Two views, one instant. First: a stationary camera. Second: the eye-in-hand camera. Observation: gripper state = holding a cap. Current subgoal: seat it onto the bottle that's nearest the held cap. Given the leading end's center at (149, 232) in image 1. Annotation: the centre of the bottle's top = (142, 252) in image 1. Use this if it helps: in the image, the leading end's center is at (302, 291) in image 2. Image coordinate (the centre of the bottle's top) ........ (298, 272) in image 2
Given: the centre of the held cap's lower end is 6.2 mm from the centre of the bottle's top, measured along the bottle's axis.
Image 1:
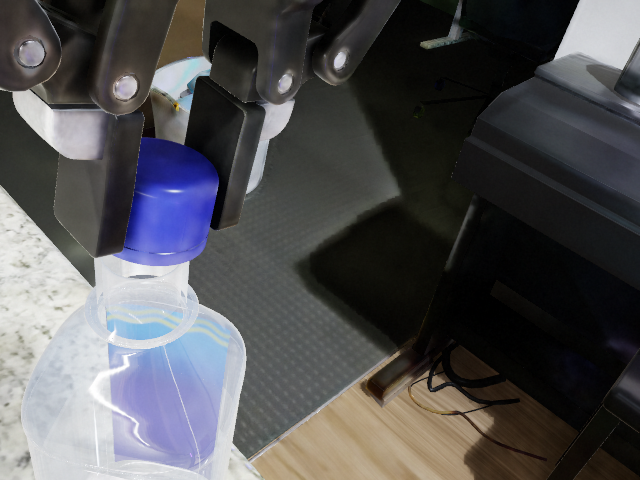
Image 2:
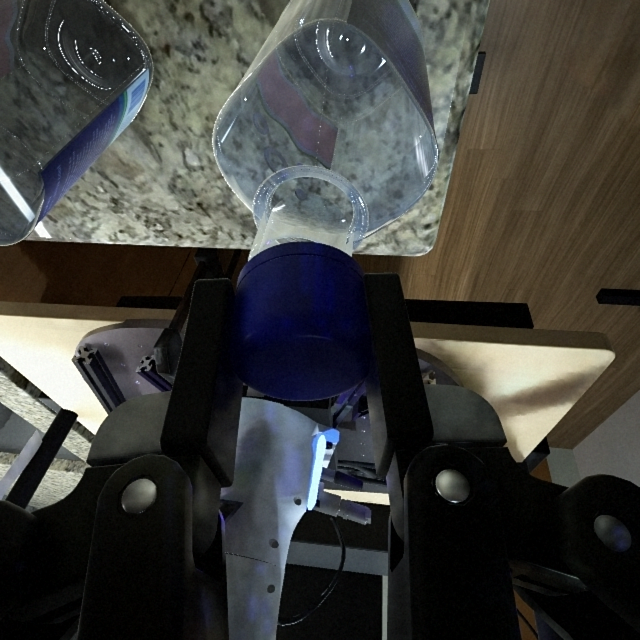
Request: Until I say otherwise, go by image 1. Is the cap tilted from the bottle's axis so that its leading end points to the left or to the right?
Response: left
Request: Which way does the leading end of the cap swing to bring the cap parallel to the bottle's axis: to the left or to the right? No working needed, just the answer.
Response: right
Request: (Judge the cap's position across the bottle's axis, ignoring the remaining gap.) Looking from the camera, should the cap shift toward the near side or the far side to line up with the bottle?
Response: Near side
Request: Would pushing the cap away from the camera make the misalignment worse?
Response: Yes
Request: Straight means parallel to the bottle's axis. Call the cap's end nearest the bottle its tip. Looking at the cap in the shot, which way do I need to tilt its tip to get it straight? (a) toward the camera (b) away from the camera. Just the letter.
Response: b
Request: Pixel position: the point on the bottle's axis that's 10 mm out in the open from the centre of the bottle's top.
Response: (142, 223)
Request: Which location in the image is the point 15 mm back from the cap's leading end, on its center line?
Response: (157, 184)
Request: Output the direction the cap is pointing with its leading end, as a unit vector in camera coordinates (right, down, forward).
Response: [-0.29, 0.81, 0.50]
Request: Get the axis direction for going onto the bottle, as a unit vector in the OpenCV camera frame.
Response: [-0.18, 0.77, 0.61]
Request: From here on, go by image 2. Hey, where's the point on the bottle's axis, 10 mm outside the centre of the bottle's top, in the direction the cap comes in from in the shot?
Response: (291, 302)
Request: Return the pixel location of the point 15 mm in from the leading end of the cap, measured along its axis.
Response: (303, 342)
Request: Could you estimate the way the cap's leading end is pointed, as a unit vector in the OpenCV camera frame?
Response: [-0.03, -0.77, 0.63]
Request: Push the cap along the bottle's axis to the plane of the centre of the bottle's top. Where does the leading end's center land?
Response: (306, 273)
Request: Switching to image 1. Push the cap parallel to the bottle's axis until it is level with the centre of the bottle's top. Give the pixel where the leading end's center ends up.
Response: (149, 249)
